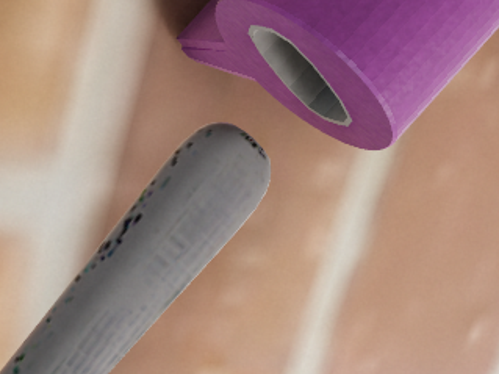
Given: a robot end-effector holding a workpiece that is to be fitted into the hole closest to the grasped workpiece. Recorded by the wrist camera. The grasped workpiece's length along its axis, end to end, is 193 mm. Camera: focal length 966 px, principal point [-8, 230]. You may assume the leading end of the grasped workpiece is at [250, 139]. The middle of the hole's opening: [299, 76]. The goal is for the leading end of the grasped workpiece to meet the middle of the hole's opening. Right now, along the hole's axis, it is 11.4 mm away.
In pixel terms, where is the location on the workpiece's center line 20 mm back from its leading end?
[159, 247]
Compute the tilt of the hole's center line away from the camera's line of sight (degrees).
71.6
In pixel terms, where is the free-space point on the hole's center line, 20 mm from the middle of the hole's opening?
[205, 180]
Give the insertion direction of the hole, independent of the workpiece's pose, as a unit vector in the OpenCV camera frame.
[0.67, -0.74, 0.00]
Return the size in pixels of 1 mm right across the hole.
7.1
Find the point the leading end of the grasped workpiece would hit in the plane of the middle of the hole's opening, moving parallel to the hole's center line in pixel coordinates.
[303, 80]
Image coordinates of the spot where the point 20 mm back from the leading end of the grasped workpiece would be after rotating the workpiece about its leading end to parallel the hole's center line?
[155, 243]
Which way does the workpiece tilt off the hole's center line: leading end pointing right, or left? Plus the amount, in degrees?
1.9° left
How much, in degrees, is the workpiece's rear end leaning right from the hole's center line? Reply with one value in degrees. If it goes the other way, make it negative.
1.9
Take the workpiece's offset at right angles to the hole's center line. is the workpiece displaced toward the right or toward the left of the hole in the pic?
toward the right
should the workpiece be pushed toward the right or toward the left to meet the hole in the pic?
toward the left
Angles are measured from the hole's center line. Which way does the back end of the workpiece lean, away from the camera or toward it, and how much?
Away from the camera, 2.2 degrees.
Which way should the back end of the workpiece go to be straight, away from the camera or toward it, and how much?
Toward the camera, 2.2 degrees.
